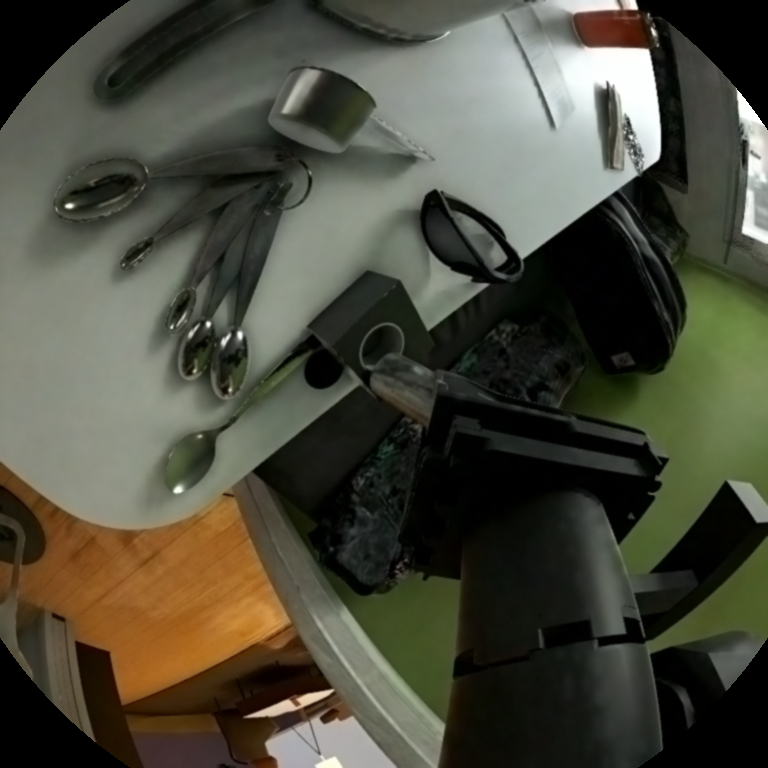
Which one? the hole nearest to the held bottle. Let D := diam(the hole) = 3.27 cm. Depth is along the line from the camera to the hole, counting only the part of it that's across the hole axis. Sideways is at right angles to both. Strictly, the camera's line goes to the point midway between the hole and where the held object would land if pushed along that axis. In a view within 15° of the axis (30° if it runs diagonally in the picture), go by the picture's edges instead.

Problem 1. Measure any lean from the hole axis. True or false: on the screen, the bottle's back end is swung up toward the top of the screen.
True

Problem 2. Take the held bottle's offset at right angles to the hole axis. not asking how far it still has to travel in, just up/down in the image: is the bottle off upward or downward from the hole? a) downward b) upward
a

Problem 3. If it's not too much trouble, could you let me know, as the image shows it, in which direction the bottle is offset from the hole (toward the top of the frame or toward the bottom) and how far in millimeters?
Toward the bottom of the frame, 12 mm

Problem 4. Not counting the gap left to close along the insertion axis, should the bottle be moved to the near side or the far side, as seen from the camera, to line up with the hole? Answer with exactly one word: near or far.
near

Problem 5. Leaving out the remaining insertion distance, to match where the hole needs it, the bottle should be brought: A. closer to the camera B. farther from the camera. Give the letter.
A

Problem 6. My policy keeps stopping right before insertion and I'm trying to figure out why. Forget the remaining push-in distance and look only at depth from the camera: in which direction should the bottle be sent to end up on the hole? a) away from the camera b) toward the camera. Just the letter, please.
b

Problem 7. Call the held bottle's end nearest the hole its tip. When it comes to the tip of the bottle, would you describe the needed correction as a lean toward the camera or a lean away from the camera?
Away
